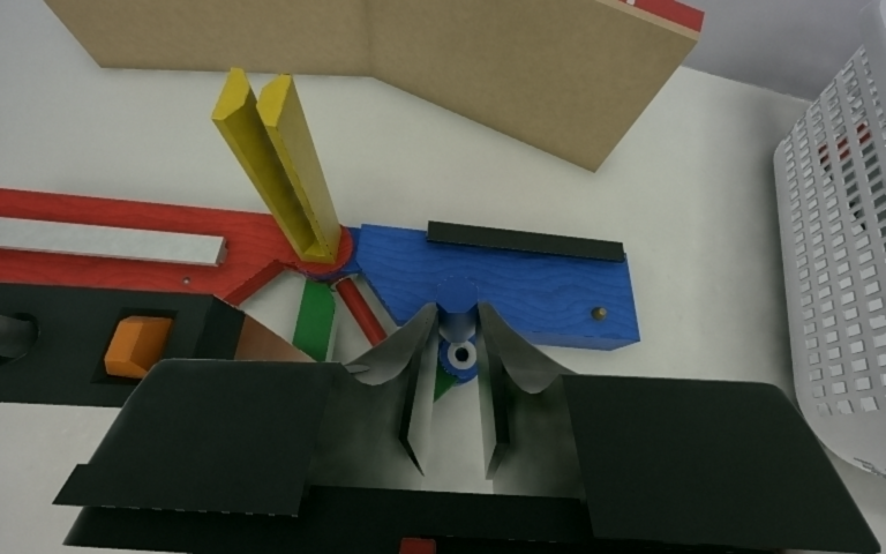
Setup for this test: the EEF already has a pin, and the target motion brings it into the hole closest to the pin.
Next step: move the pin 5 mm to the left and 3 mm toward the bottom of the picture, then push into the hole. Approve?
No. That move goes the wrong way. Swing the pin's top 8° to the right and 10° toward the bottom of the picture, pivoting on its lower end. Shift the pin 5 mm to the right and 3 mm toward the bottom of the picture. Then push it straight in.

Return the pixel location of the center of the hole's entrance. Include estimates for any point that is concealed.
(462, 354)

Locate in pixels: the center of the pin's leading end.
(456, 344)

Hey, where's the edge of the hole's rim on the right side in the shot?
(470, 354)

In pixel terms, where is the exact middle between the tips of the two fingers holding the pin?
(457, 293)

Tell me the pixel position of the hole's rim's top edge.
(462, 346)

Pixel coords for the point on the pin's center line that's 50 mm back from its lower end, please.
(457, 297)

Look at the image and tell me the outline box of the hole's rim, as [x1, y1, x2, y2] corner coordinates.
[454, 346, 470, 362]

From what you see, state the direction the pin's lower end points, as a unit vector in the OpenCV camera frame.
[0.03, 0.54, 0.84]

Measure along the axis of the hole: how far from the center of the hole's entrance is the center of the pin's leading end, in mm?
Can't tell exactly when looking along the axis: roughly 8 to 28 mm. A look from the side would help.

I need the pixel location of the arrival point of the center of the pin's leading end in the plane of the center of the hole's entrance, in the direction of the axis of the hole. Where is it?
(453, 349)

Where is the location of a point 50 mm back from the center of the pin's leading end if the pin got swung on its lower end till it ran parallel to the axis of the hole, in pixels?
(476, 318)

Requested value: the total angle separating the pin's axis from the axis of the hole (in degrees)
13°
